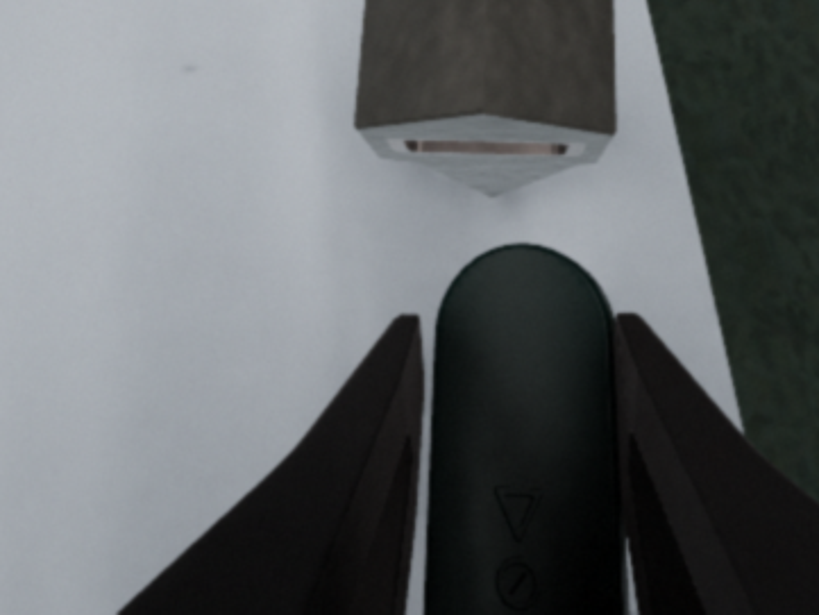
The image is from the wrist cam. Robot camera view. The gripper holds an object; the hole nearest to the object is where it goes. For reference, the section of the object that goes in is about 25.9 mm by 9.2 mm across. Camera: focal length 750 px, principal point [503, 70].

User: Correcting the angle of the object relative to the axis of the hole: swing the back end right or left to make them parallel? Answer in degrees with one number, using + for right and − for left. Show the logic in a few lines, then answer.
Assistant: Leading end at [526, 246]
30 mm back along its center line: [525, 467]
If it were straight, that would be at [522, 466]
The difference has a component of 2.7 px right
At about 7.2 px/mm, that's 2.7 / 7.2 = 0.4 mm
Its back end leans asin(0.4 / 30) = 1° that way, so its leading end points left
Final answer: -1

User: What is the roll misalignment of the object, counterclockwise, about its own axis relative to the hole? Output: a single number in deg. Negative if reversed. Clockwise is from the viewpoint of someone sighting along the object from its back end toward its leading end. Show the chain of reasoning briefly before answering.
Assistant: Across its leading end, its midline runs from [488, 246] to [565, 245]
Matched to the hole, that would run from [486, 245] to [566, 246]
So it's rolled about 15° counterclockwise
Final answer: 15

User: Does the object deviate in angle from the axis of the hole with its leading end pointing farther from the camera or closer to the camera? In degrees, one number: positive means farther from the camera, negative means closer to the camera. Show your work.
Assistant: If it were straight, the object would be seen about 85° from end-on
It's seen about 84° from end-on
Its back end leans 85 - 84 = 1° closer to the camera, so its leading end points farther from the camera
Final answer: 1

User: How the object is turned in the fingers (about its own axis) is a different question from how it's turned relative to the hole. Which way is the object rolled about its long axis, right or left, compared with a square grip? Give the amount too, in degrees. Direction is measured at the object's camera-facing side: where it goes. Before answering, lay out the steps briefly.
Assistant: Across its leading end, its midline runs from [488, 246] to [565, 245]
Square in the fingers, that would run from [486, 245] to [566, 246]
So it's rolled about 15° left
Final answer: 15° left

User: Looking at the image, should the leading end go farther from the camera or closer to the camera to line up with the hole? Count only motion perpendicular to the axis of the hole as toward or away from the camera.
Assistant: Farther
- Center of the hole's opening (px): [486, 147]
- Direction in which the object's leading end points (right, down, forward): [0.01, -0.94, 0.33]
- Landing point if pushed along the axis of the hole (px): [527, 142]
